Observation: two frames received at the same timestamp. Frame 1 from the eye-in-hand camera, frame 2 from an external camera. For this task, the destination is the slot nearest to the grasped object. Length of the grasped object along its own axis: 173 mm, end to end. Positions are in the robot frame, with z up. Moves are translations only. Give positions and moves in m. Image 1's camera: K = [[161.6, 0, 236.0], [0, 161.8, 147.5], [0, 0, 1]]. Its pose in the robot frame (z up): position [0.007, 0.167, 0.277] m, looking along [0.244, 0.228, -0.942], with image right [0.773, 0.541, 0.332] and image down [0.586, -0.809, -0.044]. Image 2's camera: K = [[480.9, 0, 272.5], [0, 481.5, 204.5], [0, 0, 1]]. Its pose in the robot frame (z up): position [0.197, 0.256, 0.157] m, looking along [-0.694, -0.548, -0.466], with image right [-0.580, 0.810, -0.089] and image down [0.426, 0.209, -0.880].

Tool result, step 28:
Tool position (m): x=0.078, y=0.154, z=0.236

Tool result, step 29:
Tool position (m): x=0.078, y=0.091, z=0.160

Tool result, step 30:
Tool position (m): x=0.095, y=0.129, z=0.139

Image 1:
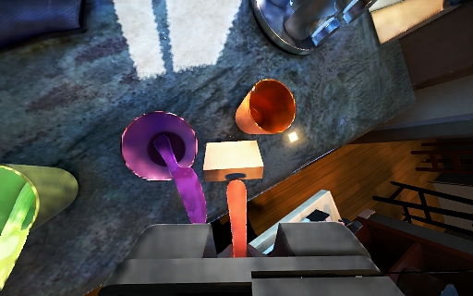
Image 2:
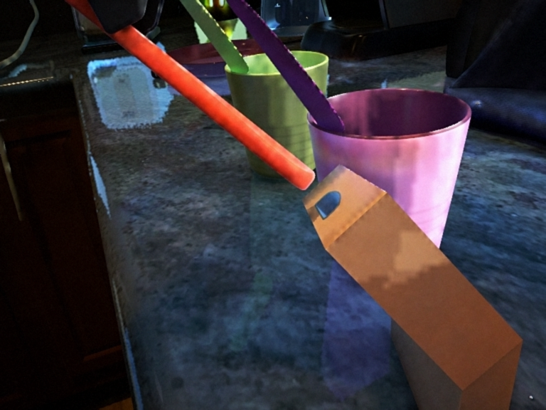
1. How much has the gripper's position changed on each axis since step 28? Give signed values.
x=0.017, y=-0.025, z=-0.097
